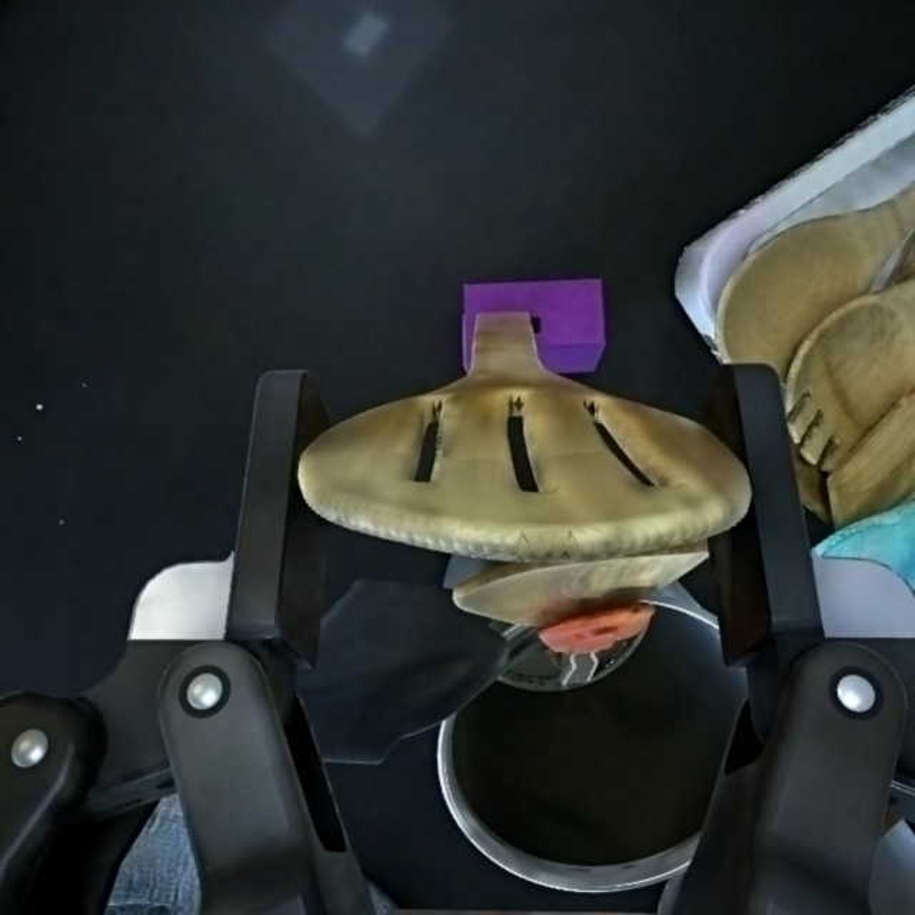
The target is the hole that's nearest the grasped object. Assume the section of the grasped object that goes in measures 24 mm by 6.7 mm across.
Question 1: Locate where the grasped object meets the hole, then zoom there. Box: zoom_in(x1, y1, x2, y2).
zoom_in(420, 210, 610, 400)
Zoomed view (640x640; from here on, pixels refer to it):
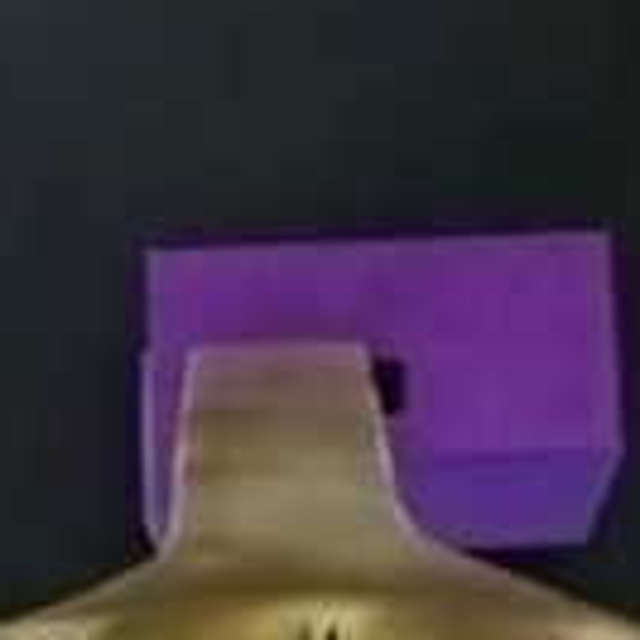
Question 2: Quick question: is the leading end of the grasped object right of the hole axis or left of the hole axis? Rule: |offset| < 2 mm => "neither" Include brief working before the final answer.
Leading end at (275, 365), hole at (316, 389)
Gap along the axis ≈ 3.3 mm
Pushed straight in, it lands at (275, 374)
Its miss has a component of 41.7 px left
Scale that way ≈ 7.28 px/mm
Offset = 41.7 / 7.28 = 5.7 mm
=> left
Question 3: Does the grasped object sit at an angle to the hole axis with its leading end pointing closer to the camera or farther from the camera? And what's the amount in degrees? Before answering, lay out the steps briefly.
Leading end at (275, 365)
50 mm back along its center line: (283, 393)
If it were straight, that would be at (278, 219)
The difference has a component of 161.0 px closer to the camera
At about 8.01 px/mm, that's 161.0 / 8.01 = 20.1 mm
Its tail end leans asin(20.1 / 50) = 24° that way, so its leading end points farther from the camera
=> farther, 24°
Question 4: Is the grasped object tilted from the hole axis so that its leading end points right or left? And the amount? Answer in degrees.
left, 2°
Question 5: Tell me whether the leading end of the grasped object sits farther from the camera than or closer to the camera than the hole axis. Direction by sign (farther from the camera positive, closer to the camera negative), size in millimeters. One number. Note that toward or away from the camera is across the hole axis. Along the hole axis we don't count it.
2.1
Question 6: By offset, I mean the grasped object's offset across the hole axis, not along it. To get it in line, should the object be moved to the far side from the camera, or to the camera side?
To the camera side, 2.1 mm.
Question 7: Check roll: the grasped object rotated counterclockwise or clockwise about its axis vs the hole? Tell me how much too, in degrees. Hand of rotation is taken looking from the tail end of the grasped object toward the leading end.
clockwise, 1°
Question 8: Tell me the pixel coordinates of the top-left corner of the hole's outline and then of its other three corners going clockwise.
(222, 365), (407, 358), (409, 414), (224, 421)
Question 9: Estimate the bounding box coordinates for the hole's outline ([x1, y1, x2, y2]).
[222, 358, 409, 421]
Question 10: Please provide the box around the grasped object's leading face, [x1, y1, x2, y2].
[191, 341, 359, 390]
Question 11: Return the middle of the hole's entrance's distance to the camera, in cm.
38.2 cm
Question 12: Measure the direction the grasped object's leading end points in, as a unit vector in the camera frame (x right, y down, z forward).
[0.03, -0.23, 0.97]
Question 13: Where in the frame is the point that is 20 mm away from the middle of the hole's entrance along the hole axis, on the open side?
(319, 338)
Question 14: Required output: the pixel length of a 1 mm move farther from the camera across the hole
7.0
